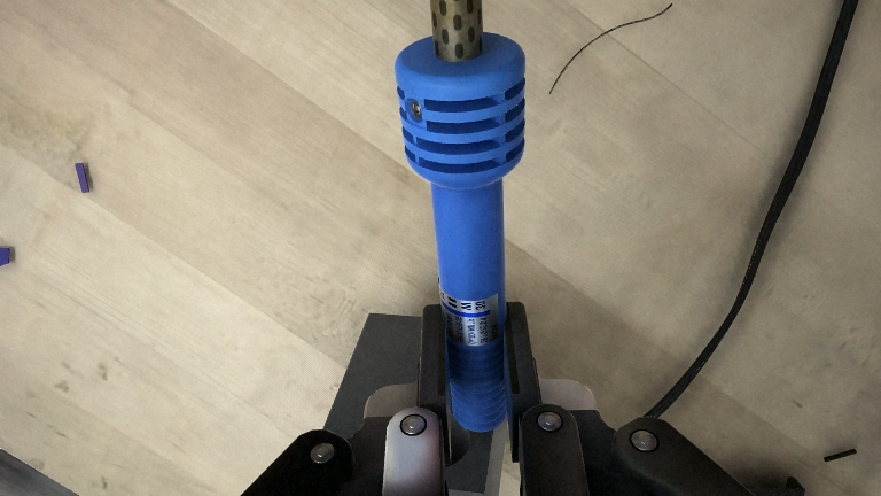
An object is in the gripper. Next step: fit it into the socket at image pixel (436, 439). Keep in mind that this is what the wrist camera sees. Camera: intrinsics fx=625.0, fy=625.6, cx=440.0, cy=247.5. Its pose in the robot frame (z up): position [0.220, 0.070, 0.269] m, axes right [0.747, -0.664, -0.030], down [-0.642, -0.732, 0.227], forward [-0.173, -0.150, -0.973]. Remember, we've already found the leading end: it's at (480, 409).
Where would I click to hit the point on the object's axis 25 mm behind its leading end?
(476, 353)
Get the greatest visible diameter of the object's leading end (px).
55
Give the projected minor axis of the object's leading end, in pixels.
45
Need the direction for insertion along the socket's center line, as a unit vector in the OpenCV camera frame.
[0.07, 0.80, 0.60]
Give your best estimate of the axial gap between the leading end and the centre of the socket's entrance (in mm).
16
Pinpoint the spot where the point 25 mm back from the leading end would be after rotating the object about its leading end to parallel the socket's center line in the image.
(477, 351)
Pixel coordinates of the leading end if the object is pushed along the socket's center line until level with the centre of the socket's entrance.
(481, 441)
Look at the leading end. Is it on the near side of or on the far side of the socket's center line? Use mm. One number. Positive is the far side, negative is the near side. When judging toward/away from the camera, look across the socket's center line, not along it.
-2
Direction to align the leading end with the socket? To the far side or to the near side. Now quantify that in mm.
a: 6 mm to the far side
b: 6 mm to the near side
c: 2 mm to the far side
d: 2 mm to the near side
c
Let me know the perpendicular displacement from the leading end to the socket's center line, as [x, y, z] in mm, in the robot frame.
[-11.0, 9.5, -1.5]
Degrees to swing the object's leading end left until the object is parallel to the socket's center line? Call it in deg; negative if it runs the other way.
0.6
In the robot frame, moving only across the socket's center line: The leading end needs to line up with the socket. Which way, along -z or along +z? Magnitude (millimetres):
2 mm -z
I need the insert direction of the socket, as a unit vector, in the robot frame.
[-0.57, -0.72, -0.40]
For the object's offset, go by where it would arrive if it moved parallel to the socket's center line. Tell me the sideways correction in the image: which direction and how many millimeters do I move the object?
Left, 14 mm
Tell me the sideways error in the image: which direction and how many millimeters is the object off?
Right, 14 mm
